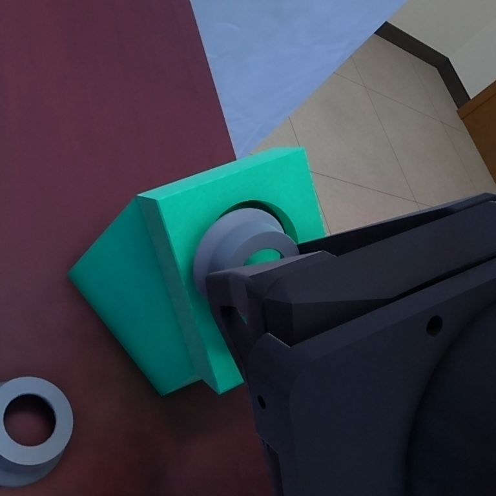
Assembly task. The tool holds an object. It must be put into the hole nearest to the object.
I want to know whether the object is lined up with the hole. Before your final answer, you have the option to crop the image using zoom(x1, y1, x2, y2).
zoom(110, 90, 370, 350)
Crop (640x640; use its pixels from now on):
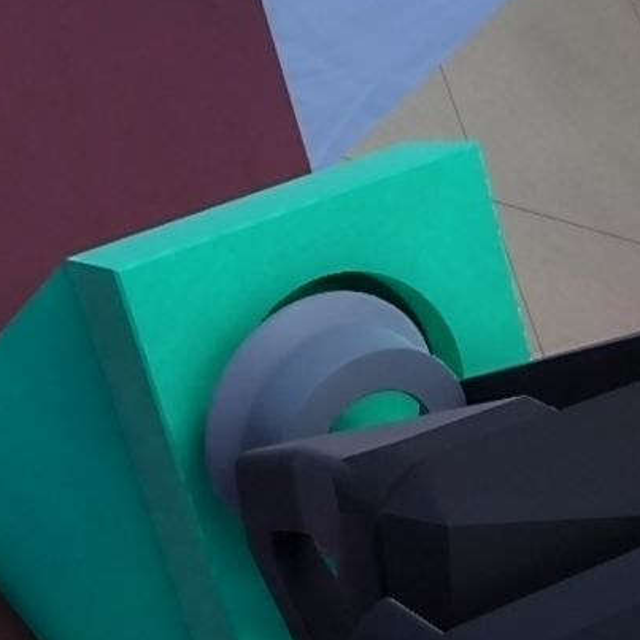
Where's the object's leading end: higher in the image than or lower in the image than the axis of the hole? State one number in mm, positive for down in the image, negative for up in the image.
+3.8
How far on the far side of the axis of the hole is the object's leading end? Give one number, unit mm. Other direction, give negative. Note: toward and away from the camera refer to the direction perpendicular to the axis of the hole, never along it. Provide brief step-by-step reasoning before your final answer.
Leading end at x=322, y=417, hole at x=352, y=400
Gap along the axis ≈ 6.3 mm
Pushed straight in, it lands at x=304, y=411
Its miss has a component of 41.9 px closer to the camera
Scale that way ≈ 5.97 px/mm
Offset = 41.9 / 5.97 = 7.0 mm
So: -7.0
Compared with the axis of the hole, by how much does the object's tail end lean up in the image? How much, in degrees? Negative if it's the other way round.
-9
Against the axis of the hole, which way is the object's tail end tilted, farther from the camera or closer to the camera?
farther
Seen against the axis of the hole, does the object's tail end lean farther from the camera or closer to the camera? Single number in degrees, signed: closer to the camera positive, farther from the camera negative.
-10
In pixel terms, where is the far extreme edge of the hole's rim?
x=456, y=437
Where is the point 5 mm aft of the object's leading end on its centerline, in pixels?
x=340, y=429
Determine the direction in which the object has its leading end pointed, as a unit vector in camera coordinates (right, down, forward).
[-0.51, -0.33, 0.80]
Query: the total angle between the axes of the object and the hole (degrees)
13 degrees
